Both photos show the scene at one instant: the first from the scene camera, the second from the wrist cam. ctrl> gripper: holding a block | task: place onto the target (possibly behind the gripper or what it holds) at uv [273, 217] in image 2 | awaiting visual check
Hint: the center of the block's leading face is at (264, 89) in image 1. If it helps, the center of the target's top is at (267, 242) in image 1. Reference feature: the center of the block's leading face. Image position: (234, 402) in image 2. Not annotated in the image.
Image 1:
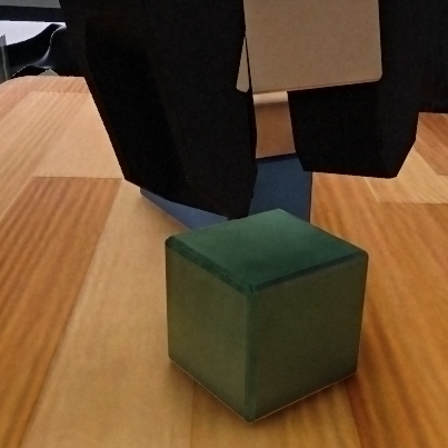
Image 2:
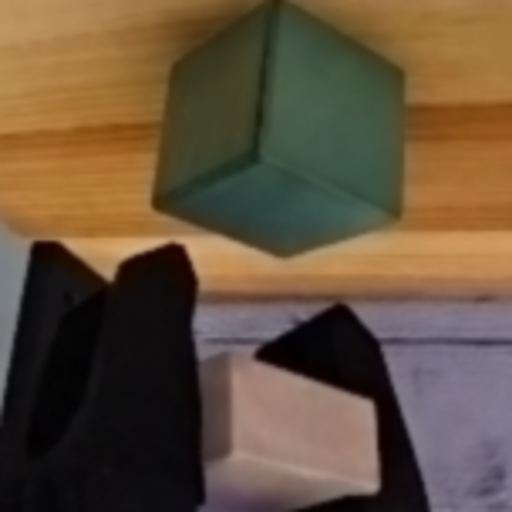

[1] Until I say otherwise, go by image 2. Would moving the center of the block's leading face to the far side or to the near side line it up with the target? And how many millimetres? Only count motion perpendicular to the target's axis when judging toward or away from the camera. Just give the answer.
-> 0.7 mm to the far side
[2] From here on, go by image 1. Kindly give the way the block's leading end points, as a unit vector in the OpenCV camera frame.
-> [0.07, 0.95, 0.31]
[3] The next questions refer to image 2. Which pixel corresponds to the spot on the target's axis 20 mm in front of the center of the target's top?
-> (261, 337)
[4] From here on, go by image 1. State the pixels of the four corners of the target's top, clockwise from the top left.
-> (161, 235), (279, 205), (373, 250), (251, 291)
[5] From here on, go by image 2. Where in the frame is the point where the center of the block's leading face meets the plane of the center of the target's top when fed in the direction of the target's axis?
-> (255, 213)
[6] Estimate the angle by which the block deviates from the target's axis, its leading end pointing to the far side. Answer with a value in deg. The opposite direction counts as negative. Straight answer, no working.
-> 9
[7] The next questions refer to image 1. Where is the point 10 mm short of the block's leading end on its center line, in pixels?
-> (258, 28)
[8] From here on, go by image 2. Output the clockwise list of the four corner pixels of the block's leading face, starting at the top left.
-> (93, 404), (231, 345), (375, 398), (237, 443)
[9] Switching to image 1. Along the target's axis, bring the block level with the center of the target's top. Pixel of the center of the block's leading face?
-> (260, 248)
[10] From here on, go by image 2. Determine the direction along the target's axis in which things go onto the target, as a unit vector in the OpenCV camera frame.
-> [0.12, -0.94, 0.31]
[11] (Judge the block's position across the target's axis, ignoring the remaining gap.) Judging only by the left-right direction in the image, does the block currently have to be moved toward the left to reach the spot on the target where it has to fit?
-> No
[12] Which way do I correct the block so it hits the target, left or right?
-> right
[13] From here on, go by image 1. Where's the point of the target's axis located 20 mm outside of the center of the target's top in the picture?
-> (270, 144)
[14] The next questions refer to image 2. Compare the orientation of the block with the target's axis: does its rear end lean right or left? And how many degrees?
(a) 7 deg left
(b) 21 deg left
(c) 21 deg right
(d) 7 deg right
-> d
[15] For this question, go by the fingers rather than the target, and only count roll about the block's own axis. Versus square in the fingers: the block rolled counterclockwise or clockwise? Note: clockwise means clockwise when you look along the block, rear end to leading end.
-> clockwise
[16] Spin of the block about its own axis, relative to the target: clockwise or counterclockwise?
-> clockwise
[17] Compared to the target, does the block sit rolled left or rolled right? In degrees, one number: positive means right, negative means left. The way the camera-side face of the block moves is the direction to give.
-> 6
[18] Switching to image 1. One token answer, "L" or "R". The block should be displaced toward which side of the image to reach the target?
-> R
